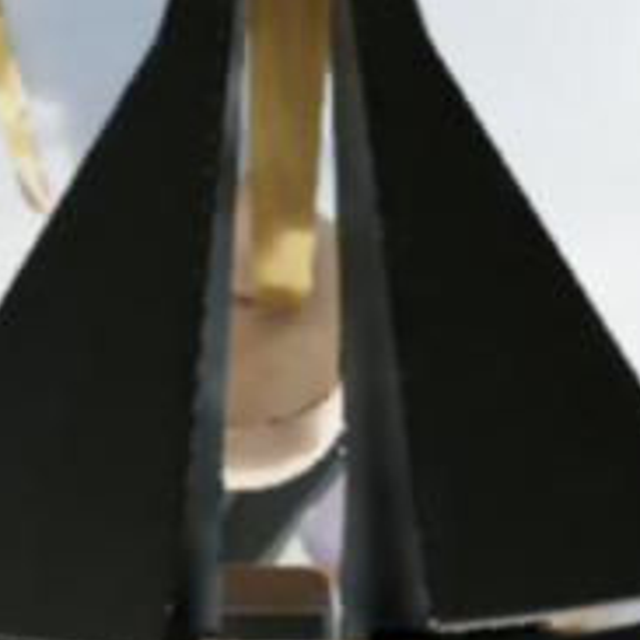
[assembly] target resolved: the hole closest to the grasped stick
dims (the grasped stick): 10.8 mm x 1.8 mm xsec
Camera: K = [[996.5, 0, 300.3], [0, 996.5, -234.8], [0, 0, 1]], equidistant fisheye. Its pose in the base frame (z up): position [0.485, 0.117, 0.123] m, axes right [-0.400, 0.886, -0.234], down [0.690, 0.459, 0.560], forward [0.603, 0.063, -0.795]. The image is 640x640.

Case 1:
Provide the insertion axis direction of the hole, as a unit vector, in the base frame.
[0.93, 0.36, 0.00]

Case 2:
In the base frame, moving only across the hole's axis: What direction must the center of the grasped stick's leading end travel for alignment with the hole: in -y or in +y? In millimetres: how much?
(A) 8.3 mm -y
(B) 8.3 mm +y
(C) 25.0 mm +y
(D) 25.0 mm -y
A
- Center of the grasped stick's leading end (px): (280, 308)

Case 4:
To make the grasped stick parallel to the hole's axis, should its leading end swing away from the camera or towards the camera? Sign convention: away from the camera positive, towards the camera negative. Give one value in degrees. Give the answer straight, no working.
0

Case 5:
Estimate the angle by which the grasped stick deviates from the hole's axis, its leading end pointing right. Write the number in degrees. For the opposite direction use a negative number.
1

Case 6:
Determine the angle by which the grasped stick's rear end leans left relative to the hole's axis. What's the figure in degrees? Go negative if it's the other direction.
1
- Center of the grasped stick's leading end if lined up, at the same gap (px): (238, 296)
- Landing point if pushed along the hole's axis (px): (280, 312)

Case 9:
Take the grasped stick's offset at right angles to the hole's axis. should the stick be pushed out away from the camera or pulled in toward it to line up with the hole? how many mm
pushed out away from the camera, 2.4 mm

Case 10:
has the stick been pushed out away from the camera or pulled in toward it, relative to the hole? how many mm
pulled in toward the camera, 2.4 mm

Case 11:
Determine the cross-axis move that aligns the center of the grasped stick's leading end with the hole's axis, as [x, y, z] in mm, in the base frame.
[3.2, -8.3, -0.5]

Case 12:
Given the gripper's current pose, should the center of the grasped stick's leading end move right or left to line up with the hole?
Left
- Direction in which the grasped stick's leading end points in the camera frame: [-0.03, 0.81, 0.59]
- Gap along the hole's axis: 2.0 mm

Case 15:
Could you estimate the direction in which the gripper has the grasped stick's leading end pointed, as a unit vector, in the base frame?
[0.92, 0.38, -0.01]
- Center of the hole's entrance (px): (238, 299)
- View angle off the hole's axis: 23°
